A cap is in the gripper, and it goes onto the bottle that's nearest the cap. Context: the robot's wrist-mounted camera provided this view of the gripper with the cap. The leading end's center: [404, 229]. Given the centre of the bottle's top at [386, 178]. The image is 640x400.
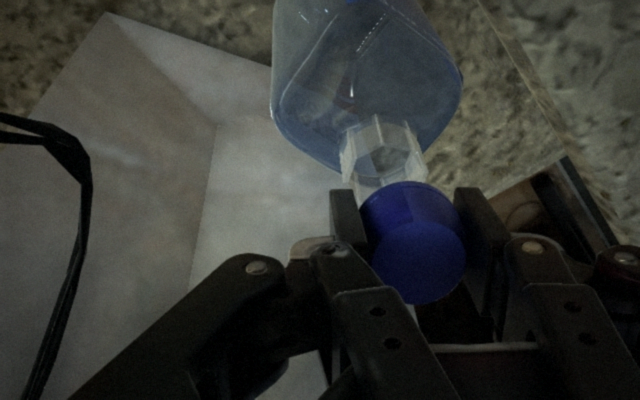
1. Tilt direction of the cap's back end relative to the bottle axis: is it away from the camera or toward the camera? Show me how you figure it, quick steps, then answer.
Leading end at [404, 229]
20 mm back along its center line: [417, 261]
If it were straight, that would be at [416, 276]
The difference has a component of 13.0 px toward the camera
At about 2.63 px/mm, that's 13.0 / 2.63 = 4.9 mm
Its back end leans asin(4.9 / 20) = 14° that way, so its leading end points away from the camera
Answer: Toward
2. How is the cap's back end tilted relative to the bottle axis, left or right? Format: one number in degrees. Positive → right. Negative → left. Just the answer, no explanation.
3
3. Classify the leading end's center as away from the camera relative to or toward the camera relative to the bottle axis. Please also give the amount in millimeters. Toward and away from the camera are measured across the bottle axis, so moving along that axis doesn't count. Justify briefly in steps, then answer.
Leading end at [404, 229], bottle at [386, 178]
Gap along the axis ≈ 12.7 mm
Pushed straight on, it lands at [398, 203]
Its miss has a component of 27.3 px away from the camera
Scale that way ≈ 2.54 px/mm
Offset = 27.3 / 2.54 = 10.7 mm
Answer: Away, 10.7 mm
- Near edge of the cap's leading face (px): [392, 181]
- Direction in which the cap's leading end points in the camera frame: [-0.03, -0.38, 0.92]
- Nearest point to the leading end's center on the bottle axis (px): [392, 203]
